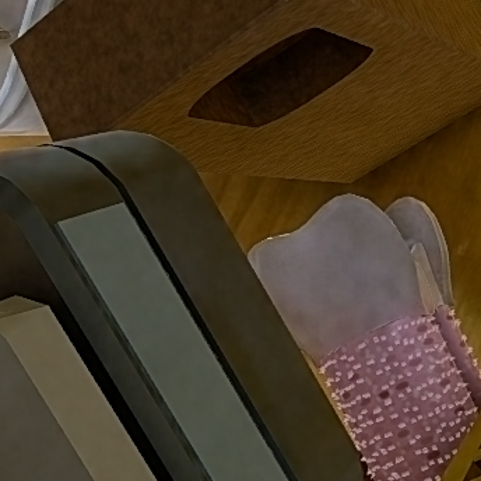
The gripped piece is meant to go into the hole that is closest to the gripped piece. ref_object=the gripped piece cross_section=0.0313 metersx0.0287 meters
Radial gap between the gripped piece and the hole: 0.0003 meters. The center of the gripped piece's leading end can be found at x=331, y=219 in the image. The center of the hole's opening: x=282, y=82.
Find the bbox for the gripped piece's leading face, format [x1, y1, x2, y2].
[238, 186, 415, 250]
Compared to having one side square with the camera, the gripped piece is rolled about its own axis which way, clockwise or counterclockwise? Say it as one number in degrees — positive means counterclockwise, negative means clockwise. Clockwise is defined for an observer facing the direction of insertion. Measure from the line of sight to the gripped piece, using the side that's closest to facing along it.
23
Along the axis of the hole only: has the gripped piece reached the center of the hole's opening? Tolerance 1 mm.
no
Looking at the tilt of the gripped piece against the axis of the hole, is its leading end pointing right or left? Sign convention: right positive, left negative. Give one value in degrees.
0
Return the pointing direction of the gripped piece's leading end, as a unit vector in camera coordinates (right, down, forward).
[-0.42, -0.91, 0.05]
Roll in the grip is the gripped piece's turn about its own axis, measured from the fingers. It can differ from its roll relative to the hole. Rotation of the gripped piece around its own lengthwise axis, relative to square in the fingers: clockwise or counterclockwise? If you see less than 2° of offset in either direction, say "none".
none
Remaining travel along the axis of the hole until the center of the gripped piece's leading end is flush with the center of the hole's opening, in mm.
27.4 mm
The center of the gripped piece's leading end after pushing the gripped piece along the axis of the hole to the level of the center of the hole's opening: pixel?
x=269, y=84
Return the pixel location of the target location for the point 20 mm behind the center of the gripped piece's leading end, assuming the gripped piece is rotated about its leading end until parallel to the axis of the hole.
x=378, y=320
